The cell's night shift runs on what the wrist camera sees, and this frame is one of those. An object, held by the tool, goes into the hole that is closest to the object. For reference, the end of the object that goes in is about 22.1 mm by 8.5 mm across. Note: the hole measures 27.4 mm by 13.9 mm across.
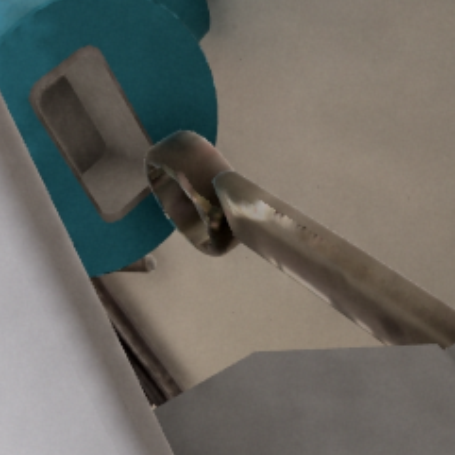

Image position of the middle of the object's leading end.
(165, 173)
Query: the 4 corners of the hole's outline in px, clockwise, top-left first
(30, 97), (93, 47), (164, 171), (107, 221)
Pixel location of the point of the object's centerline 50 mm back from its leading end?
(343, 286)
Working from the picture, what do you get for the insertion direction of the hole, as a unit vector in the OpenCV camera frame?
[-0.63, -0.17, 0.76]
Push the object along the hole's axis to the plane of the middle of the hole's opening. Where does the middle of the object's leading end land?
(158, 170)
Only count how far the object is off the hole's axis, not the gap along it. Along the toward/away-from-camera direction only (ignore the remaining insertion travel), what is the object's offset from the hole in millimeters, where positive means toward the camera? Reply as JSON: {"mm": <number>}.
{"mm": -13.8}
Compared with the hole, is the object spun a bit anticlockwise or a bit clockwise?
clockwise
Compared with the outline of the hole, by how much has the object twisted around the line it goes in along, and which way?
Clockwise, 4°.
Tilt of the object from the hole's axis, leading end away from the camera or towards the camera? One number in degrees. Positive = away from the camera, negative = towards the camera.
0
